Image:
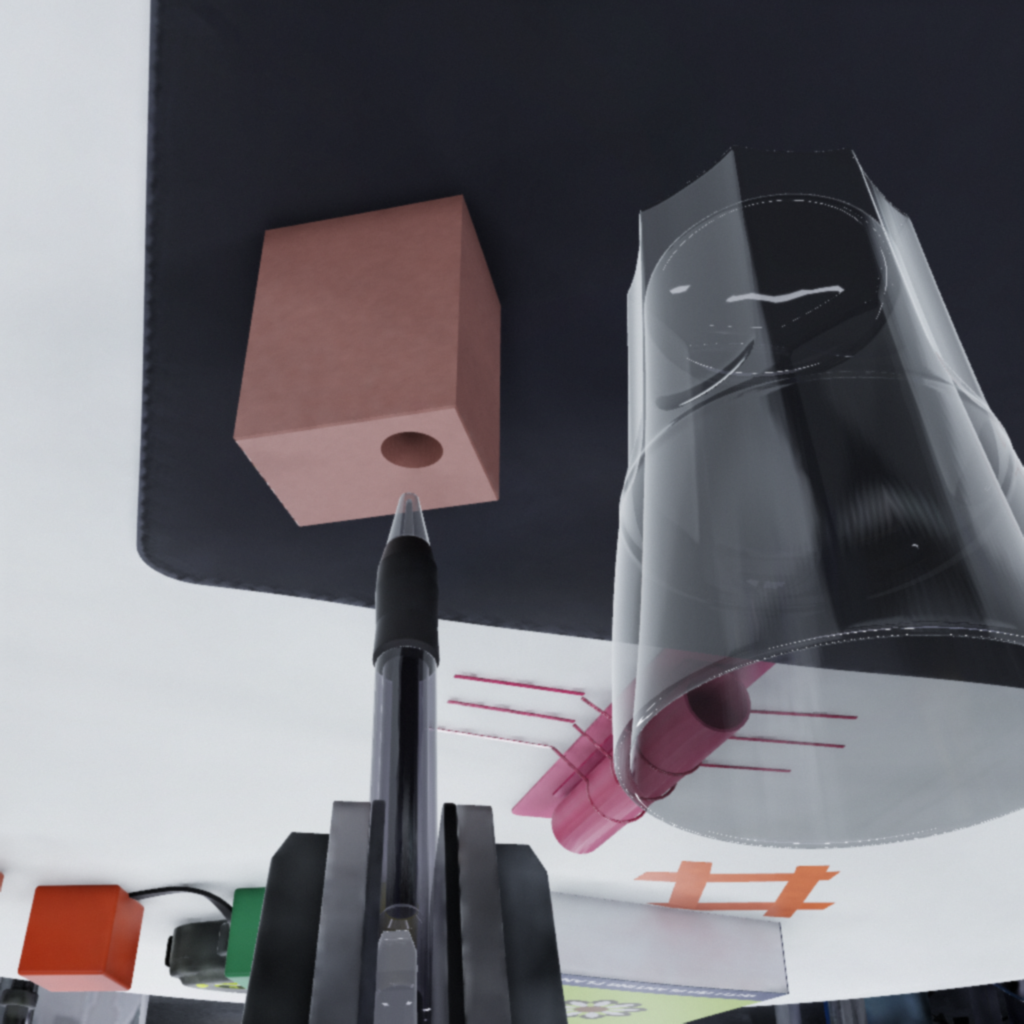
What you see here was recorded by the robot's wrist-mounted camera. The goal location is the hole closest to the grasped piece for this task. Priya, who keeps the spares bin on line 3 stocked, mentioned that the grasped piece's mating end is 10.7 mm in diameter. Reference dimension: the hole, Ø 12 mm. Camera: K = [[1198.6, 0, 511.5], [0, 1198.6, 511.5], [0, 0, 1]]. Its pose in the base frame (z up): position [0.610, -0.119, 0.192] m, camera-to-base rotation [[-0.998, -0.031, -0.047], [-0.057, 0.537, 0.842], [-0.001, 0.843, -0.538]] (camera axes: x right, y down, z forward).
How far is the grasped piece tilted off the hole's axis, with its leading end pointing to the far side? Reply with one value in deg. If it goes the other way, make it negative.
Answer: 14.9
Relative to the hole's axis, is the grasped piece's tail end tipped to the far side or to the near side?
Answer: near side
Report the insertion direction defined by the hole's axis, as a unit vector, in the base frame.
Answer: [0.00, 0.00, -1.00]
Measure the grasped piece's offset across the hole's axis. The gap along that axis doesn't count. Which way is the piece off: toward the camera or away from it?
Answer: Toward the camera, 5.3 mm.
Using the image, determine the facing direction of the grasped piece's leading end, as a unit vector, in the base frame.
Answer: [0.04, 0.26, -0.97]
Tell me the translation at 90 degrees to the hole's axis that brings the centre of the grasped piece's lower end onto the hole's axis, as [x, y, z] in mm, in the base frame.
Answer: [0.2, 5.3, 0.0]
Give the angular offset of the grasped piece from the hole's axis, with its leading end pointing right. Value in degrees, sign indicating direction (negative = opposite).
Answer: -1.4
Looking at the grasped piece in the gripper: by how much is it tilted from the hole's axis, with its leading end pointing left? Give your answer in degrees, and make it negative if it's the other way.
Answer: 1.4
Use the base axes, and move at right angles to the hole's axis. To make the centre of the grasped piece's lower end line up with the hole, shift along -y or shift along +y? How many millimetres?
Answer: 5.3 mm +y
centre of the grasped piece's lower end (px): [409, 498]
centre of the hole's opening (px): [411, 450]
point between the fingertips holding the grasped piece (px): [405, 855]
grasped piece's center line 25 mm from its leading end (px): [407, 599]
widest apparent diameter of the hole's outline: 62 px
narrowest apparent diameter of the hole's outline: 36 px
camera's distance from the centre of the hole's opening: 23.2 cm
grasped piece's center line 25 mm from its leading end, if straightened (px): [402, 621]
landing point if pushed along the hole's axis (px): [412, 434]
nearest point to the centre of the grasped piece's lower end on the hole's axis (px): [408, 514]
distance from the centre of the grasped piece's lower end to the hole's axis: 5.3 mm
